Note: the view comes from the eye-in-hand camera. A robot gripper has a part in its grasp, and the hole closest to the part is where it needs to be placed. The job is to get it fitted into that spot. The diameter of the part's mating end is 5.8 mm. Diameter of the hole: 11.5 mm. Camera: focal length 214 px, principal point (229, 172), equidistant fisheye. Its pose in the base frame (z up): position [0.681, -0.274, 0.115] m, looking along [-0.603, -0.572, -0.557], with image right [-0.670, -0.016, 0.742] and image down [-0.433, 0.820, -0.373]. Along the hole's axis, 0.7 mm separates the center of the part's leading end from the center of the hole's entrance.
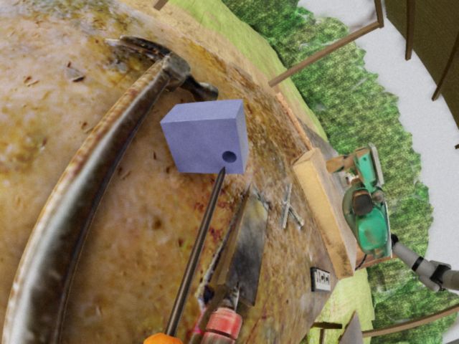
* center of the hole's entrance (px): (229, 157)
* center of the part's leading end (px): (224, 166)
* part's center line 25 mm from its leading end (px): (216, 189)
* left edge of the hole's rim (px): (222, 154)
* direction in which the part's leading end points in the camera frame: [0.20, -0.67, 0.72]
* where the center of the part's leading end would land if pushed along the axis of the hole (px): (224, 166)

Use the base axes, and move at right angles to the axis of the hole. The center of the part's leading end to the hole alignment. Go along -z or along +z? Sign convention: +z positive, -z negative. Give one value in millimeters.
9.4

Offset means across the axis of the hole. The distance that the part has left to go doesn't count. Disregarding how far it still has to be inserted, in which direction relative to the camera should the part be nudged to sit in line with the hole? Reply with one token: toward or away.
toward

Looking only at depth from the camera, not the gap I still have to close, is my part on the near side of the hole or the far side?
It's on the far side.

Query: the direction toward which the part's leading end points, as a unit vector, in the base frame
[-0.28, -0.96, 0.00]

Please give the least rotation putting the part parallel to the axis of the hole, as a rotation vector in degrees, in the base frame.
[0, 0, 0]

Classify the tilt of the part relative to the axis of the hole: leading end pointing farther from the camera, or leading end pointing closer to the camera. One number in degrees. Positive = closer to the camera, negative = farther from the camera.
-0.2
